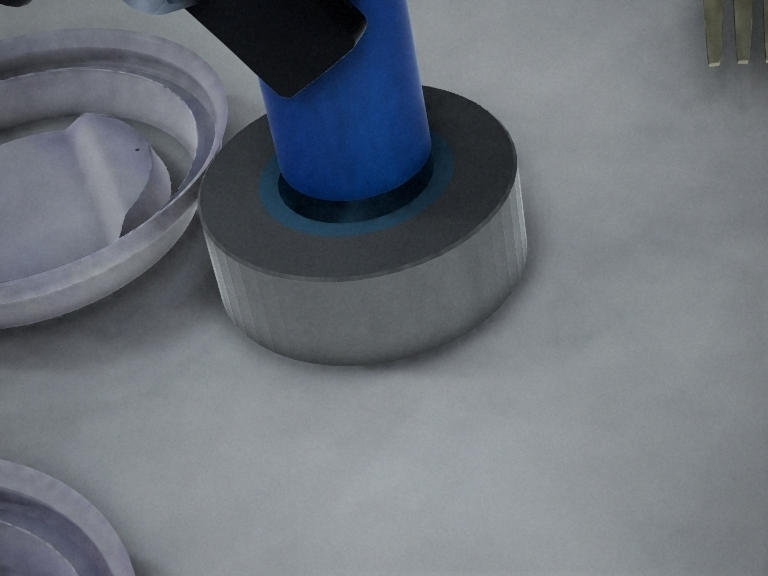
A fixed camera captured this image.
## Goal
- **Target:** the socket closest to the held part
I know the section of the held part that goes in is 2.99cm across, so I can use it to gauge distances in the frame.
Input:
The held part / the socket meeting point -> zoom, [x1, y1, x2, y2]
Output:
[200, 0, 530, 330]
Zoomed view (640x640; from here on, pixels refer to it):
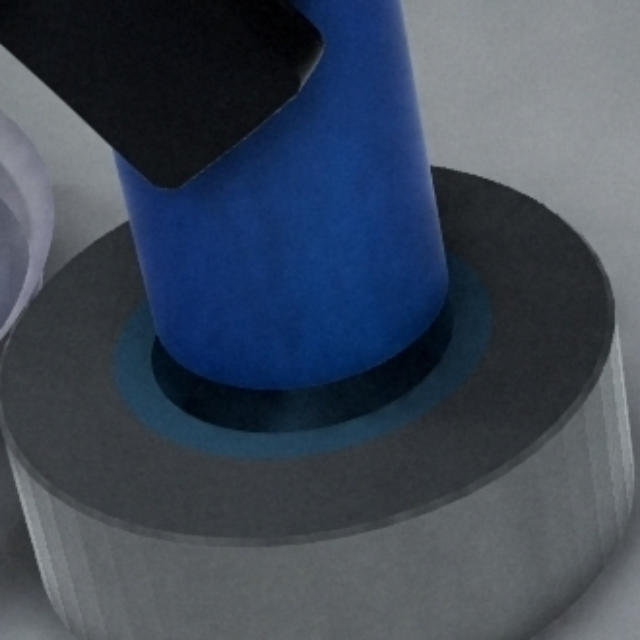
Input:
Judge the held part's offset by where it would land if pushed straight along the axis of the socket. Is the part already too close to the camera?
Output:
No
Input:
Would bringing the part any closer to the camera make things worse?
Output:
No
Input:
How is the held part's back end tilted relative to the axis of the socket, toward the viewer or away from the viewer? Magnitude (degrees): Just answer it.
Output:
away, 0.5°
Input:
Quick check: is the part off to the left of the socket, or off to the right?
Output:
It's off to the right.
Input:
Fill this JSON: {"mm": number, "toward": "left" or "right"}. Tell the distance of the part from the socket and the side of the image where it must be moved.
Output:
{"mm": 1, "toward": "left"}
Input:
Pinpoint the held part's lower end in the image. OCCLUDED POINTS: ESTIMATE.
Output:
[301, 300]
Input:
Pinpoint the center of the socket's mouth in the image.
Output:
[301, 336]
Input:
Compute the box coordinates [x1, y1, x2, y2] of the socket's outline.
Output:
[151, 246, 452, 433]
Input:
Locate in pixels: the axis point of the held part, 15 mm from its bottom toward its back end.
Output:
[277, 176]
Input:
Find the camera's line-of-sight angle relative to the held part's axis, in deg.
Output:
54.8°
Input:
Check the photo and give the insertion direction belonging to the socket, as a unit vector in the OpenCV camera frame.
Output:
[0.14, 0.75, 0.65]
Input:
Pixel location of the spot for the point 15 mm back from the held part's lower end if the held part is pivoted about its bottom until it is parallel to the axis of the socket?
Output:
[277, 177]
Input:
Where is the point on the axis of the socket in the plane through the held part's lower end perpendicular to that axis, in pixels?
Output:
[298, 319]
